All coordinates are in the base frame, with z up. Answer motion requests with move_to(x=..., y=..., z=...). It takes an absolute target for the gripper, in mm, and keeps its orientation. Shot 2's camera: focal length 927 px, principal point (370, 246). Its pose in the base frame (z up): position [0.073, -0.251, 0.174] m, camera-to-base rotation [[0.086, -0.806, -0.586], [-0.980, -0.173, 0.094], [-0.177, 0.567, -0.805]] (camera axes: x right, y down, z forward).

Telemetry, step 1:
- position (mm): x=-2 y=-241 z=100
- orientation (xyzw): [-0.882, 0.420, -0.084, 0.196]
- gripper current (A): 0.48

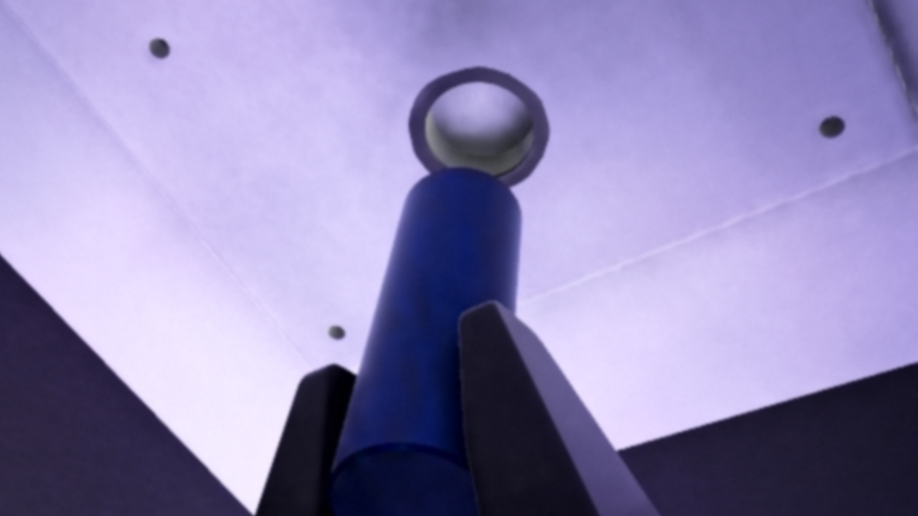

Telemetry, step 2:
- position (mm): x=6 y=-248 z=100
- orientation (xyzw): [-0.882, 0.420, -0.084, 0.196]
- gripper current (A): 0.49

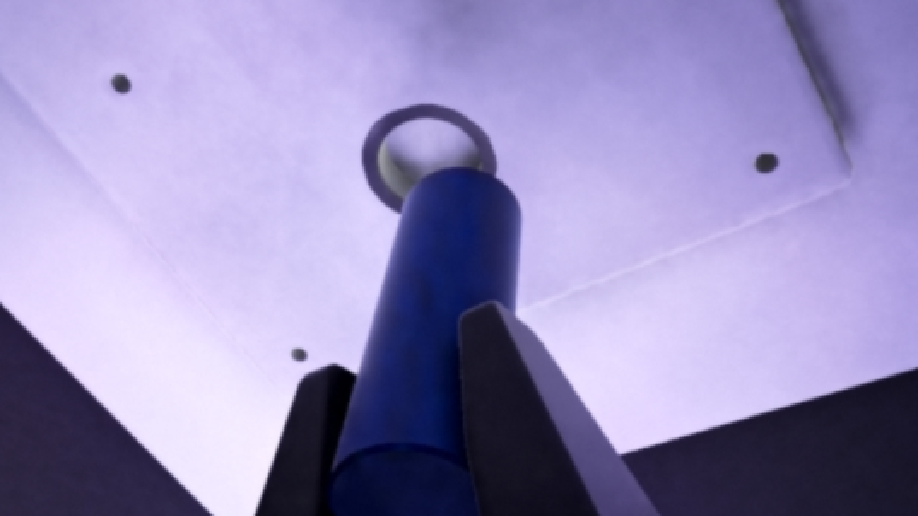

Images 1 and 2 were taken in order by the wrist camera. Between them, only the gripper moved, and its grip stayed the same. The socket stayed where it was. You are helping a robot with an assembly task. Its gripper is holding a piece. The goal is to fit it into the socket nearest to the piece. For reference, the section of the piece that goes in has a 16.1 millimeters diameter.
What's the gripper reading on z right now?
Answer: 100
